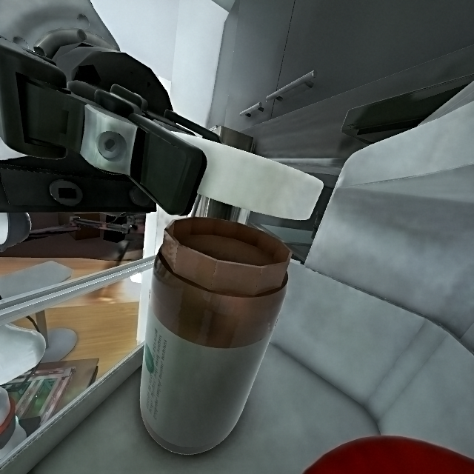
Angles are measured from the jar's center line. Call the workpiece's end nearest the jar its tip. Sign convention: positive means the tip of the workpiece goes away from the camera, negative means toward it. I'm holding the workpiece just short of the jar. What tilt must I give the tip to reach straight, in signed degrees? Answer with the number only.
-3

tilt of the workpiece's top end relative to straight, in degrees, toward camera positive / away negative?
+3°

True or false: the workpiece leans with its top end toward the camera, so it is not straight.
True

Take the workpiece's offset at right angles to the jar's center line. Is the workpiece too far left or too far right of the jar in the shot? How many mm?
Left, 2.3 mm

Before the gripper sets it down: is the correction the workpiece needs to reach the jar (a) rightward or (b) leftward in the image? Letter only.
a

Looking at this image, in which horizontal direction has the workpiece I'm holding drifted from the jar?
To the left.

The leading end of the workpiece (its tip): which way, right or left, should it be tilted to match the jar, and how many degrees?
Right, 3°

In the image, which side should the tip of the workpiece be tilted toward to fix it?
Right

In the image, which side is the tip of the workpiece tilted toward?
Left
